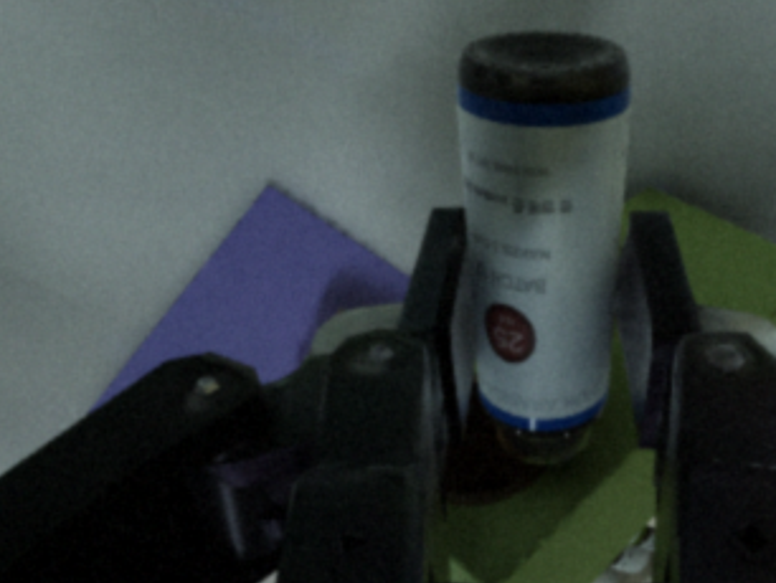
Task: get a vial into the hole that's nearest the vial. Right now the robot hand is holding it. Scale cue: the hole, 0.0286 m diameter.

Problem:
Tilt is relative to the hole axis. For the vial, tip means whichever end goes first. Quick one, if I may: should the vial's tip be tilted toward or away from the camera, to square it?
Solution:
Away

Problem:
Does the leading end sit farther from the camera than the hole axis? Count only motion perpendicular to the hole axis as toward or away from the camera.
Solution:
No

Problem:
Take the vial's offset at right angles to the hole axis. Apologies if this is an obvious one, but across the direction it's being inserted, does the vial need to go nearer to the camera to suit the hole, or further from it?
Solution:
further

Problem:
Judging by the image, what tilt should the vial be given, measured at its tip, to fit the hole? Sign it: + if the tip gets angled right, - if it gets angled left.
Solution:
2°

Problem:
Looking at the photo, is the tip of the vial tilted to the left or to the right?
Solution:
To the left.

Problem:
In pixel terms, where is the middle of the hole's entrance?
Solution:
x=474, y=434

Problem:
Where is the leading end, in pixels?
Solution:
x=543, y=431

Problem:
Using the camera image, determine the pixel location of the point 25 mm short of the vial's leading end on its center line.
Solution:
x=543, y=326

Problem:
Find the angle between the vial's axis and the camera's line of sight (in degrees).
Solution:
47

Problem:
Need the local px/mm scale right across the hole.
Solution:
4.9

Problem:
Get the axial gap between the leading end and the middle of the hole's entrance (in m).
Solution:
0.0047

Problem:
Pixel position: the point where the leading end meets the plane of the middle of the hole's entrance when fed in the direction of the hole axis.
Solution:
x=544, y=445

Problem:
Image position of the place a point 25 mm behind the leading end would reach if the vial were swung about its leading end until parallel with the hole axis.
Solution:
x=541, y=340

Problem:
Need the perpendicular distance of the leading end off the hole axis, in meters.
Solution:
0.0146
